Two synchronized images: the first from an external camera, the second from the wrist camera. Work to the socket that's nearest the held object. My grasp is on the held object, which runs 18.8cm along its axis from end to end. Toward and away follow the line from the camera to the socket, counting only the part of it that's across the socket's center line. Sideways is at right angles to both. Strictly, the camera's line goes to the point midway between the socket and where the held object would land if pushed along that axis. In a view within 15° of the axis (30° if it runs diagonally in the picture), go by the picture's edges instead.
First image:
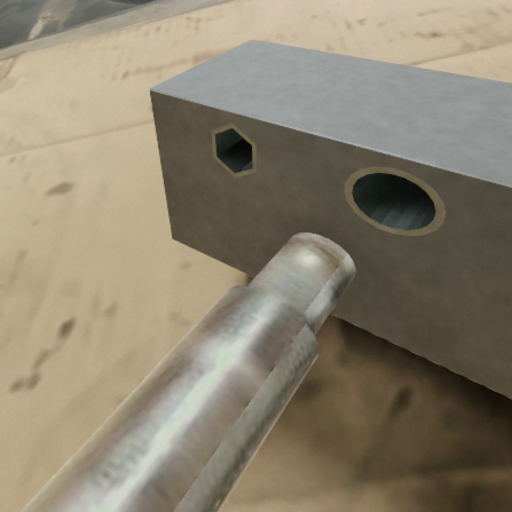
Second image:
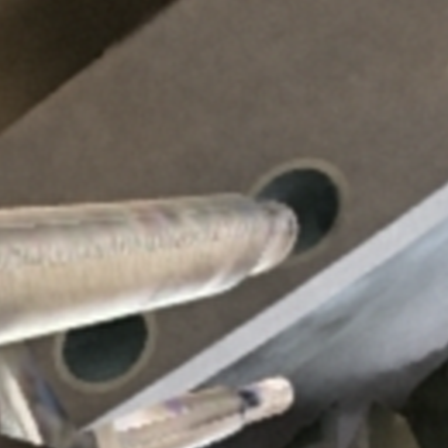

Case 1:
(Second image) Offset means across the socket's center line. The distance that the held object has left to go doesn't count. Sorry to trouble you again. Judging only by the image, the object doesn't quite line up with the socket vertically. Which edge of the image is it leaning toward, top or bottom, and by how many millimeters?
Bottom, 3 mm
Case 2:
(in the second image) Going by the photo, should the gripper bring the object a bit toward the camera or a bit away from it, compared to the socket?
A bit away from the camera, 4 mm.
